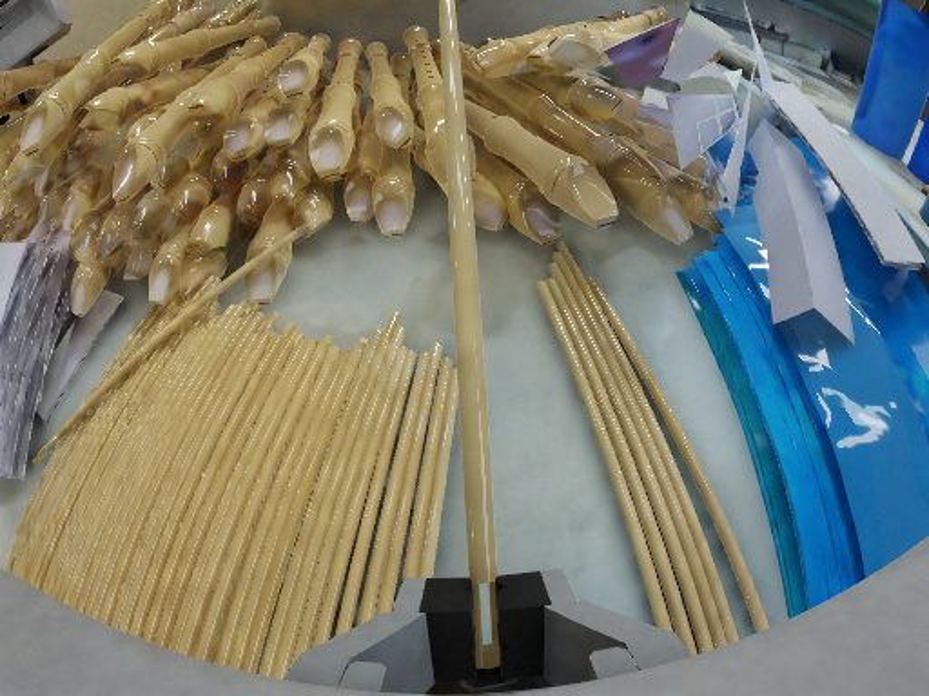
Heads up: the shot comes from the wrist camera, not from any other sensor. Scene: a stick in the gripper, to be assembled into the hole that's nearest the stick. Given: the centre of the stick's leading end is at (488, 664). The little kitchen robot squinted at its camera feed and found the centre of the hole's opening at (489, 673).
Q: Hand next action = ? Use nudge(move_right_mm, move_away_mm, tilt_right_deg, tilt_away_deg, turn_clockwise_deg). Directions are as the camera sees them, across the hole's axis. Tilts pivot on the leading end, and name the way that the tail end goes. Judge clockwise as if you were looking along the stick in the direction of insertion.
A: nudge(-0.1, 1.9, -5, -4, 0)
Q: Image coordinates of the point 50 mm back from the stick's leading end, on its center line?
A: (475, 450)
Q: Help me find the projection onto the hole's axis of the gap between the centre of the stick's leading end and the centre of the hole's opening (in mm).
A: 4 mm
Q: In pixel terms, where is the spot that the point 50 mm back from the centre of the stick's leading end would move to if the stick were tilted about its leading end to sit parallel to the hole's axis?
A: (455, 452)
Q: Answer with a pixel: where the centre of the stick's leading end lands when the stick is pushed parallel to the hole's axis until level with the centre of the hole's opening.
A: (490, 678)
